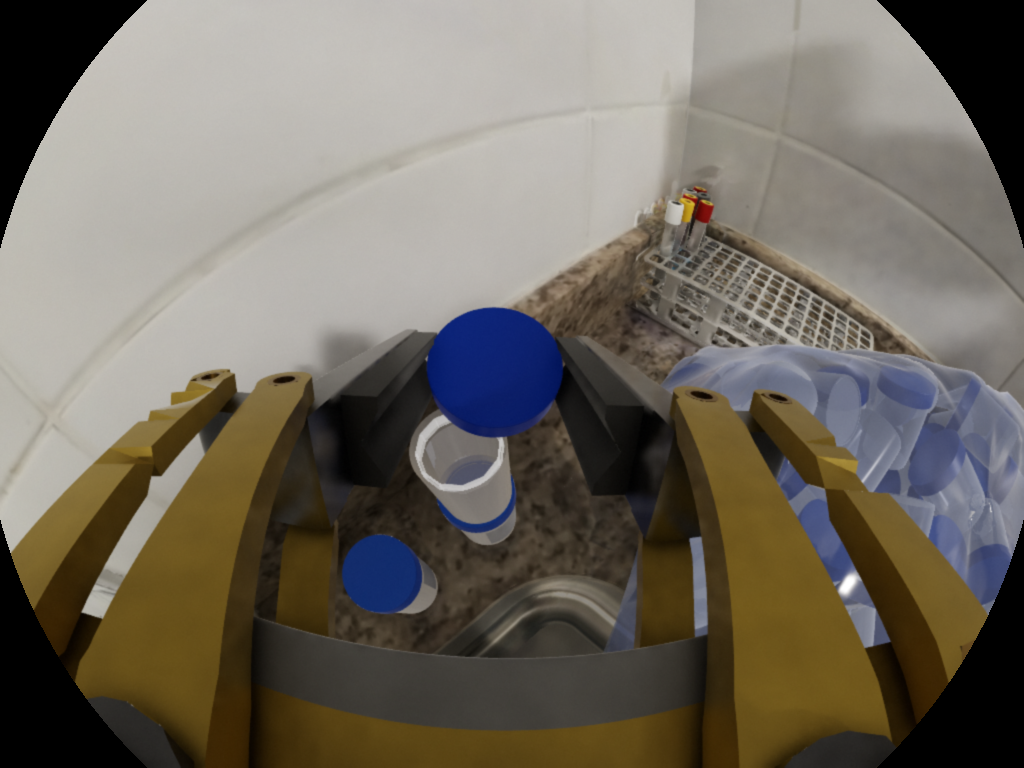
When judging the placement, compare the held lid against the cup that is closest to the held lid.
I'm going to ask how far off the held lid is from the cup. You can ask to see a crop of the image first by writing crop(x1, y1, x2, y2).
crop(340, 270, 650, 580)
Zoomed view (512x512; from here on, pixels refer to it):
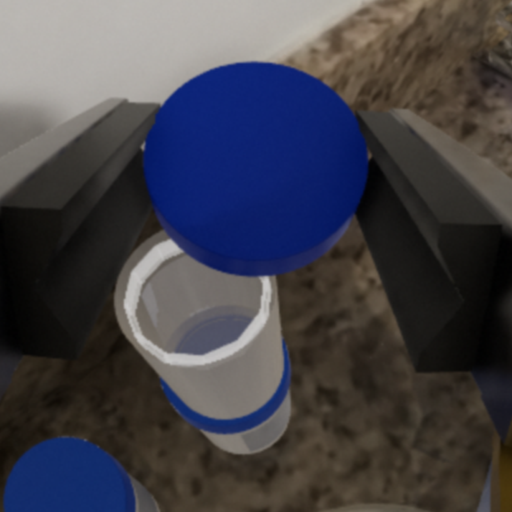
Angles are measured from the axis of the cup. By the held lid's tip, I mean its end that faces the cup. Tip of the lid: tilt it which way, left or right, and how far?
4° to the right
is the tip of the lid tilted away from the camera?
yes
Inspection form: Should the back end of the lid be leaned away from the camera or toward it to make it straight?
The back end should be leaned 15° away from the camera.
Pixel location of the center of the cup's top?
[195, 291]
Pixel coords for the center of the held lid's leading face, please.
[254, 174]
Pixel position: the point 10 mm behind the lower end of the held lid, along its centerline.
[256, 151]
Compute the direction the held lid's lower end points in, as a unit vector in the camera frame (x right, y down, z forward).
[-0.07, 0.43, 0.90]
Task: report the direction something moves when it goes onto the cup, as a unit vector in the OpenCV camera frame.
[0.08, 0.62, 0.78]
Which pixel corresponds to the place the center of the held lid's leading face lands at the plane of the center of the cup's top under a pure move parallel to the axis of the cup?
[272, 268]
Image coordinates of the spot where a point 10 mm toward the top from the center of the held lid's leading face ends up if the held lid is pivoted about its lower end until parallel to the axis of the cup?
[249, 142]
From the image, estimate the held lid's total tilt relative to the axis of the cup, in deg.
15°
